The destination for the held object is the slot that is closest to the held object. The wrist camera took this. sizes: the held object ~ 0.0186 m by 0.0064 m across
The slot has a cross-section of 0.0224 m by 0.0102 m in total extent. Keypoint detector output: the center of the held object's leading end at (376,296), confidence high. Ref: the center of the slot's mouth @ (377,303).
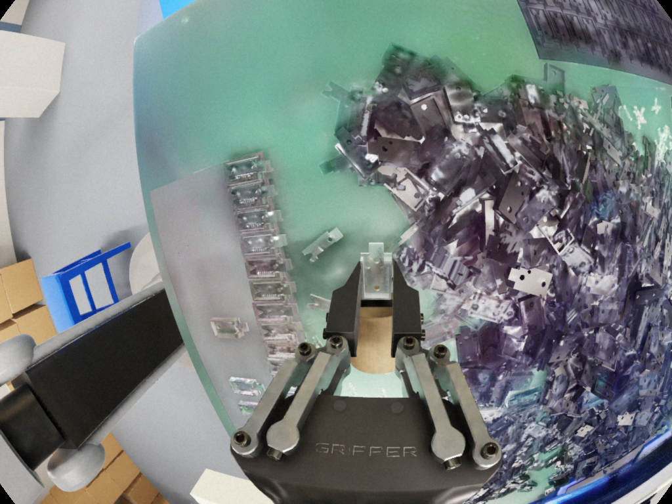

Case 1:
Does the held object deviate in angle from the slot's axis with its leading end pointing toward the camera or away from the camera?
Away

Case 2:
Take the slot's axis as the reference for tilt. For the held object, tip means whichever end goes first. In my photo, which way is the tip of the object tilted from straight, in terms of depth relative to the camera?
Away from the camera

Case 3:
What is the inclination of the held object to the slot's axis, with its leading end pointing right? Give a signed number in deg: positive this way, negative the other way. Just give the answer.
-1
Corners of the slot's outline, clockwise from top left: (360,300), (394,299), (394,306), (359,306)
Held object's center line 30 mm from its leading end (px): (376,256)
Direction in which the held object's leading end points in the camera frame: [0.09, 0.86, 0.50]
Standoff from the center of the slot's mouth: 4.5 mm
